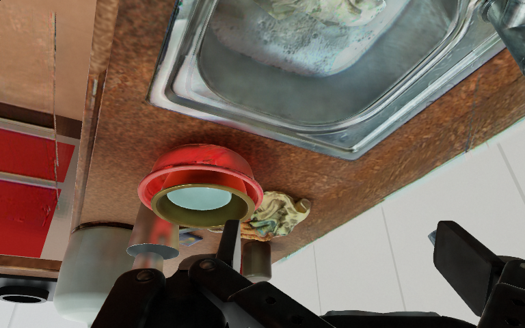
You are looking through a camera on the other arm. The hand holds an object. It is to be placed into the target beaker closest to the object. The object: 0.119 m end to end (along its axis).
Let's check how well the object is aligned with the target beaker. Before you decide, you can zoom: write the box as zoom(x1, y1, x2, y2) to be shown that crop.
zoom(100, 200, 220, 320)
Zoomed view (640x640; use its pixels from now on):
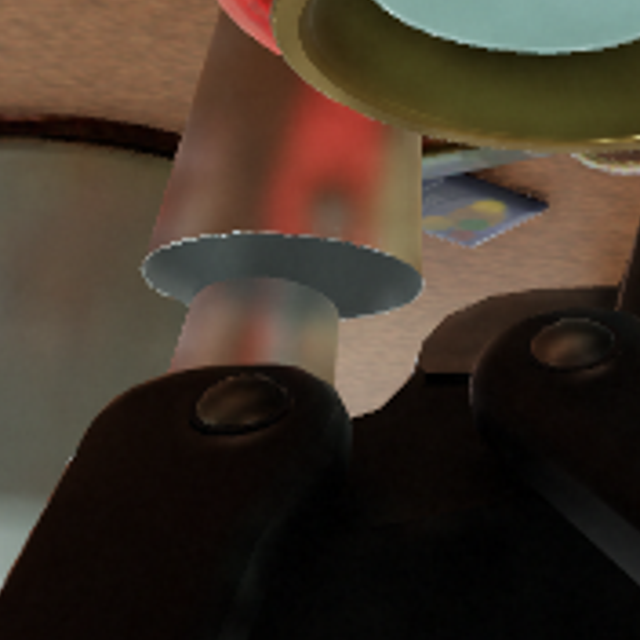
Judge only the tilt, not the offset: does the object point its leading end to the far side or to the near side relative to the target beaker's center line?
Far side
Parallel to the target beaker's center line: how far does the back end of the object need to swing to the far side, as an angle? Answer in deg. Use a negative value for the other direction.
7
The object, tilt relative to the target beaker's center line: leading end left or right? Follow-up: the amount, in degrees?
3 degrees right
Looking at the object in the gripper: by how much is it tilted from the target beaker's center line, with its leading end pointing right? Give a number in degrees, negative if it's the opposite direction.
3
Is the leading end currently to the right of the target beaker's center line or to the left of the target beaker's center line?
Left
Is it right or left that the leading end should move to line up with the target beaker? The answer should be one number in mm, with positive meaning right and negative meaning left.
5.2
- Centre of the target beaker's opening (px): [284, 279]
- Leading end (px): [267, 304]
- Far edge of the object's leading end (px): [263, 333]
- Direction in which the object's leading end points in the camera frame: [-0.01, -0.77, 0.64]
